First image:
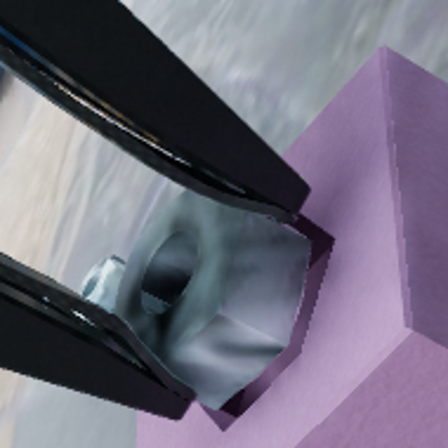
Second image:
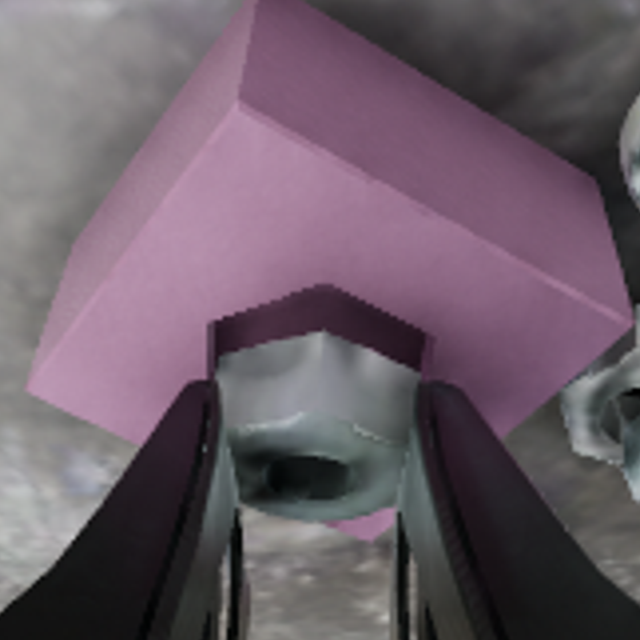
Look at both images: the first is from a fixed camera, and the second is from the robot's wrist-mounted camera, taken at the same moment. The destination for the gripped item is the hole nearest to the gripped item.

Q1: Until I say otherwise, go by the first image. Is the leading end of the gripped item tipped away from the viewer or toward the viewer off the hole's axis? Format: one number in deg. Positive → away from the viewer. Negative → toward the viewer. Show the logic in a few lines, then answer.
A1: If it were straight, the gripped item would be seen about 67° from end-on
It's seen about 59° from end-on
Its back end leans 67 - 59 = 8° toward the viewer, so its leading end points away from the viewer
=> 8
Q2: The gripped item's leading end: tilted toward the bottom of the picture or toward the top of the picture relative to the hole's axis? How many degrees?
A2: 1° up
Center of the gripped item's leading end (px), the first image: (247, 311)
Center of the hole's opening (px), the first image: (260, 318)
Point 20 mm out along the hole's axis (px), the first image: (92, 228)
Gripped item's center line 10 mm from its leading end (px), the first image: (168, 271)
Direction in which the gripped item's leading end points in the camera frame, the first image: [0.77, 0.41, 0.49]
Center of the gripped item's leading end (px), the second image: (316, 390)
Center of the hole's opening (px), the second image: (317, 376)
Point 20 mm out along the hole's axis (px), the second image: (307, 544)
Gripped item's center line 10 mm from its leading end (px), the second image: (310, 479)
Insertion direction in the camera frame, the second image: [0.04, -0.50, 0.86]
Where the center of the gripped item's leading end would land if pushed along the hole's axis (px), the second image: (317, 378)
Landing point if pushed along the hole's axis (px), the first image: (261, 318)
